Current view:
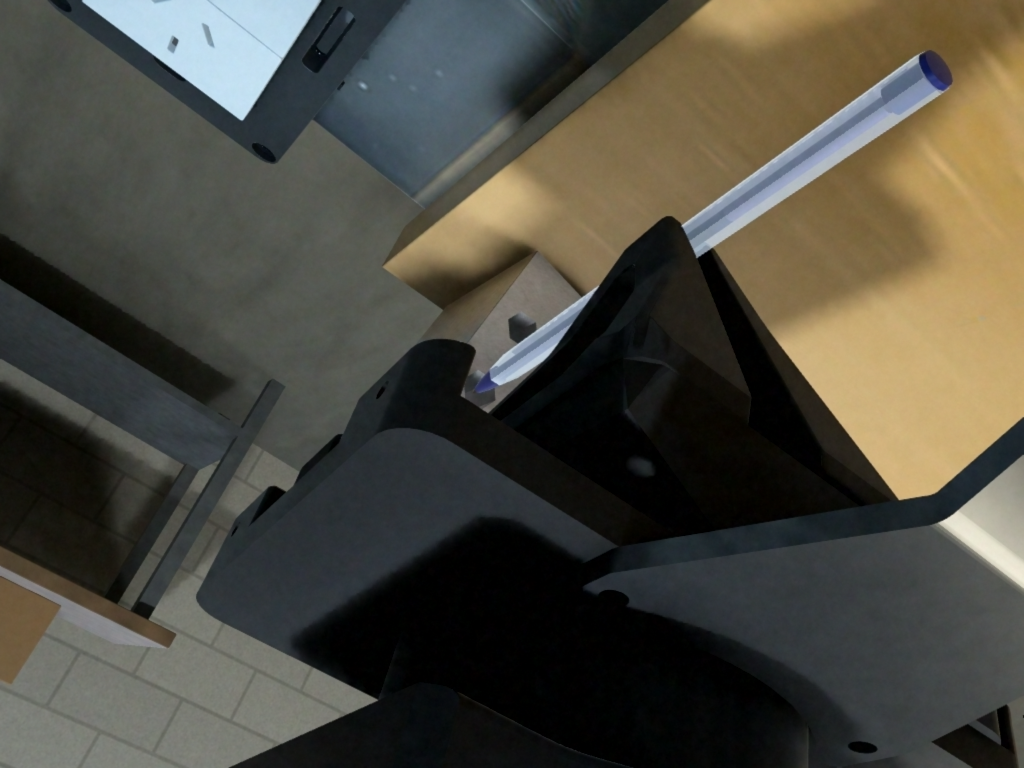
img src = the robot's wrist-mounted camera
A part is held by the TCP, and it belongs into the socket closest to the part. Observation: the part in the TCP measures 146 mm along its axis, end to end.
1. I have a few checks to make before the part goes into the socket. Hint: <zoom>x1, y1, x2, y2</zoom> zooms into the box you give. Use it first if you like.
<zoom>420, 330, 540, 450</zoom>
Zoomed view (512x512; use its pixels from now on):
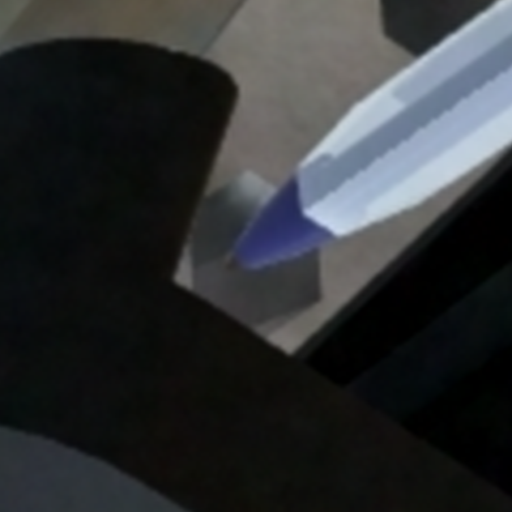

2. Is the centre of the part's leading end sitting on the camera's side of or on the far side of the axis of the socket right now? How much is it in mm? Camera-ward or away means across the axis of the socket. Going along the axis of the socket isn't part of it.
camera's side, 2.2 mm

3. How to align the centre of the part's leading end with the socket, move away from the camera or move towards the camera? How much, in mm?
away, 2.2 mm

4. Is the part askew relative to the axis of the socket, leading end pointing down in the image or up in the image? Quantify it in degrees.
down, 7°

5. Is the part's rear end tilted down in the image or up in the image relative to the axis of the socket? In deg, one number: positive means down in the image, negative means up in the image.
-7

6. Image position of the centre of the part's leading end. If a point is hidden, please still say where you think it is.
(230, 265)

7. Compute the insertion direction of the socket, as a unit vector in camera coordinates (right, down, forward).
[-0.54, 0.23, 0.81]

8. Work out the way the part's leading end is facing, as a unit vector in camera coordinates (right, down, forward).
[-0.53, 0.35, 0.77]

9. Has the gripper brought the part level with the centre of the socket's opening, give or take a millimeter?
yes

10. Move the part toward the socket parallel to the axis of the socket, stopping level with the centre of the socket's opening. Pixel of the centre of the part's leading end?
(229, 265)

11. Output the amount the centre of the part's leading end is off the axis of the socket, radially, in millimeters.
2.2 mm
